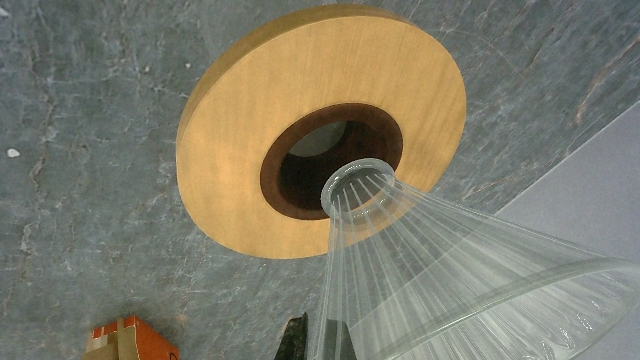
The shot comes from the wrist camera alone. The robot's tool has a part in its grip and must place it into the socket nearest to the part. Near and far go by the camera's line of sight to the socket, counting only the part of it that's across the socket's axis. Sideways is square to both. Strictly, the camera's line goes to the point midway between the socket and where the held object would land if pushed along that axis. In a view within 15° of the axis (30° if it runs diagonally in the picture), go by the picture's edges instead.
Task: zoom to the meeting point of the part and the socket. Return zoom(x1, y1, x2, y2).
zoom(210, 0, 570, 360)
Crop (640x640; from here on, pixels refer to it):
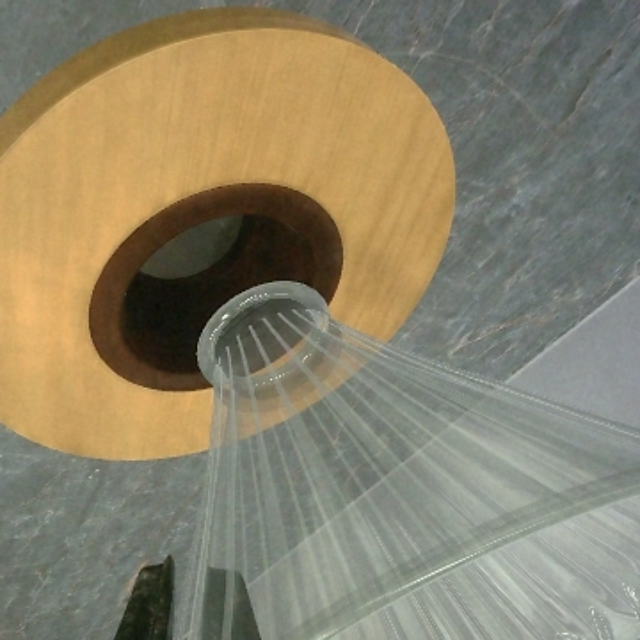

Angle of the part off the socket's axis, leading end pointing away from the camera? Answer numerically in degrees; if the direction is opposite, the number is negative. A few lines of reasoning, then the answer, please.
Leading end at (262, 336)
50 mm back along its center line: (367, 513)
If it were straight, that would be at (366, 521)
The difference has a component of 6.1 px closer to the camera
At about 2.06 px/mm, that's 6.1 / 2.06 = 3.0 mm
Its rear end leans asin(3.0 / 50) = 3° that way, so its leading end points farther from the camera
=> +3

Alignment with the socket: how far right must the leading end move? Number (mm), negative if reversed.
-4.4

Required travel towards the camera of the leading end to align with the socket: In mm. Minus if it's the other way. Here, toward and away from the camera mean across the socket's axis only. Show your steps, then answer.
Leading end at (262, 336), socket at (221, 301)
Gap along the axis ≈ 5.0 mm
Pushed straight in, it lands at (254, 322)
Its miss has a component of 33.8 px farther from the camera
Scale that way ≈ 2.78 px/mm
Offset = 33.8 / 2.78 = 12.2 mm
=> +12.2
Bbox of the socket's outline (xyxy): [123, 216, 314, 372]
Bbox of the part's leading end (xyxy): [195, 278, 326, 387]
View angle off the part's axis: 48°
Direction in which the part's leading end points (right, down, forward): [-0.30, -0.62, 0.72]
